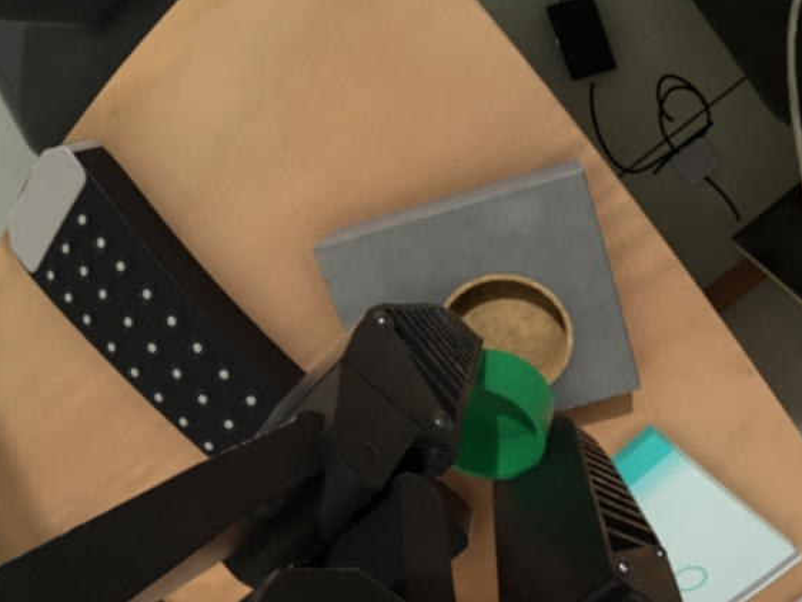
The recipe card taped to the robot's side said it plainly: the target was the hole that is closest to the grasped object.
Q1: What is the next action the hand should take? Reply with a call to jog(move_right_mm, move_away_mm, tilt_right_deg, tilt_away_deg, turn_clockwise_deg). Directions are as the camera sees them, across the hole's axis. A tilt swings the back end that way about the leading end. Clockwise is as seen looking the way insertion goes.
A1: jog(0.4, -12.2, 8, -11, 0)

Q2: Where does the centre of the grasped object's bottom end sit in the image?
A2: [494, 395]

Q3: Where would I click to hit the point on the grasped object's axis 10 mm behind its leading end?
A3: [485, 420]

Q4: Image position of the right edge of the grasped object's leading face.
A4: [554, 407]

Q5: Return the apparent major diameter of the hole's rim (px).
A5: 127 px

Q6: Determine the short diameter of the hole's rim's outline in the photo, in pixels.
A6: 115 px

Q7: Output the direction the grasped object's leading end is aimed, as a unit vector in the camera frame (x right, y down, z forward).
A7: [0.19, -0.36, 0.91]

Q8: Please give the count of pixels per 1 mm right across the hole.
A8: 3.9

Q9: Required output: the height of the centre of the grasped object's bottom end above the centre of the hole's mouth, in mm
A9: 7 mm

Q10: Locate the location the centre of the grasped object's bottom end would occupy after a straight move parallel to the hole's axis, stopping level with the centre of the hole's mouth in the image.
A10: [496, 381]
